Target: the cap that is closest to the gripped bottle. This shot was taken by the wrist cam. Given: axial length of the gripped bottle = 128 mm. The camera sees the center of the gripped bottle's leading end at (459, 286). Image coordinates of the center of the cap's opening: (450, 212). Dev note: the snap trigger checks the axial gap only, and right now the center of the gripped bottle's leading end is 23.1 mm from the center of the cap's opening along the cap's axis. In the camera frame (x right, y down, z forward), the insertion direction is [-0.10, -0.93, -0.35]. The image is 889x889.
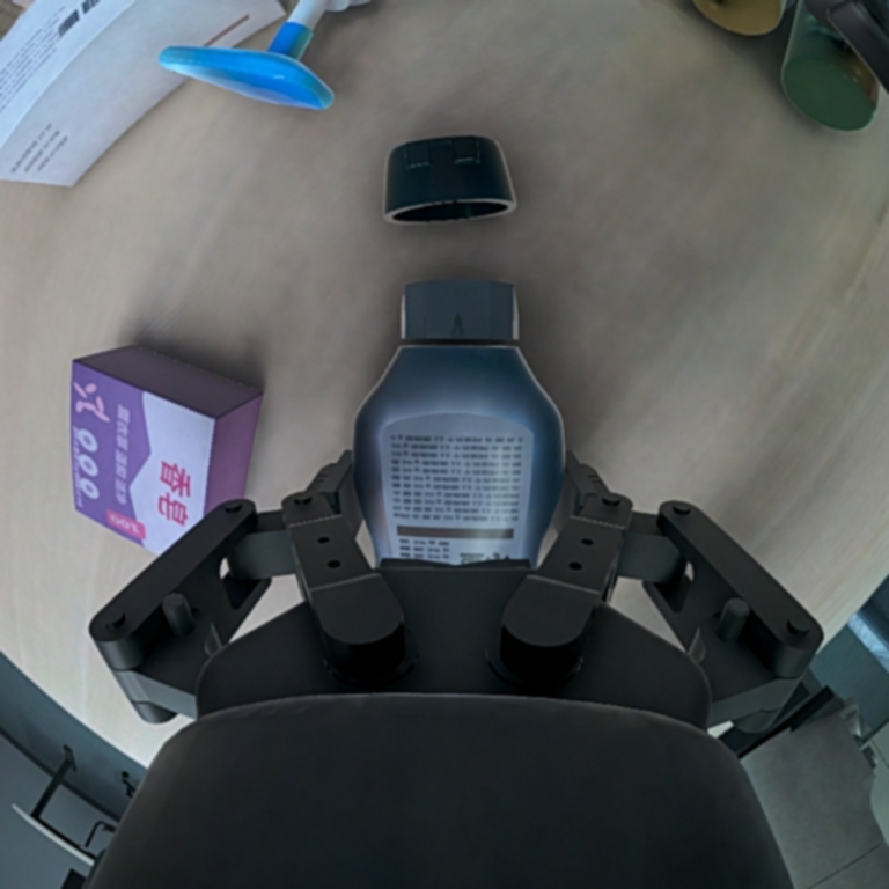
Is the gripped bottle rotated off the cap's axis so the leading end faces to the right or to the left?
Right

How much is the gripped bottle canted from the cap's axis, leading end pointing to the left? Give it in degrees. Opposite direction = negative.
-6

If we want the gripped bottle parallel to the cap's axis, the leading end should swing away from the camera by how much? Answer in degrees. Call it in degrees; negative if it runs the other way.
-8

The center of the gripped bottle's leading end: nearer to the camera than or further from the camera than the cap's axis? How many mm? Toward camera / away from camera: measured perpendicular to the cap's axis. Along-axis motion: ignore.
Unclear from this view: probably between 2.0 mm nearer and 7.0 mm further. I'd look again from closer, or from another side.

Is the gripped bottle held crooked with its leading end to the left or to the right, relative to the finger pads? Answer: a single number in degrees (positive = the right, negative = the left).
+1

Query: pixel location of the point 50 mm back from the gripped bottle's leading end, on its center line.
(458, 448)

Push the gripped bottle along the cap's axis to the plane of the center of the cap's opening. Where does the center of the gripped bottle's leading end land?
(452, 212)
